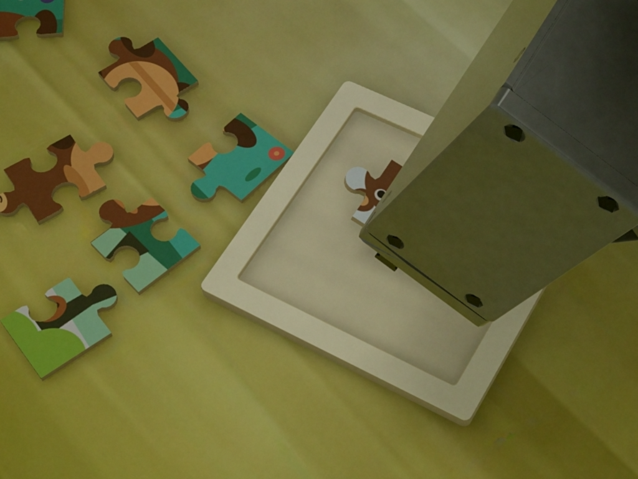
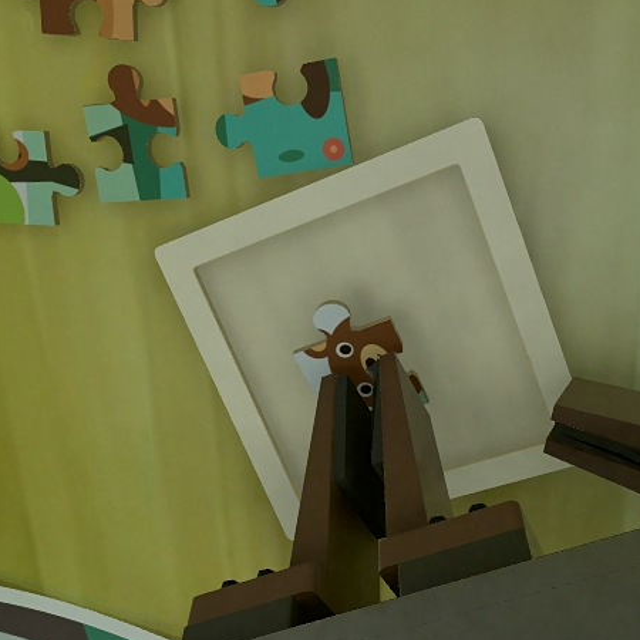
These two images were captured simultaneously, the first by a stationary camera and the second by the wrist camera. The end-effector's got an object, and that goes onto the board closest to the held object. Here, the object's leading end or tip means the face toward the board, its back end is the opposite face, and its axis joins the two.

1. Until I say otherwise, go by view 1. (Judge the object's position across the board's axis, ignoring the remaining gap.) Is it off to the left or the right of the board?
right

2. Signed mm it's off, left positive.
-0.9 mm

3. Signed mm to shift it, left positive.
0.9 mm

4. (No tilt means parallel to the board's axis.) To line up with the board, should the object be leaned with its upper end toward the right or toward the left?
Its upper end should be leaned toward the left.

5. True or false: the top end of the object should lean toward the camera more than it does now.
False

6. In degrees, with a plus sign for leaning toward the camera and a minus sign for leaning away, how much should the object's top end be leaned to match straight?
-3°

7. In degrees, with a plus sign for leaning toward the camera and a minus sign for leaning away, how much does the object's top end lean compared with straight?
+3°
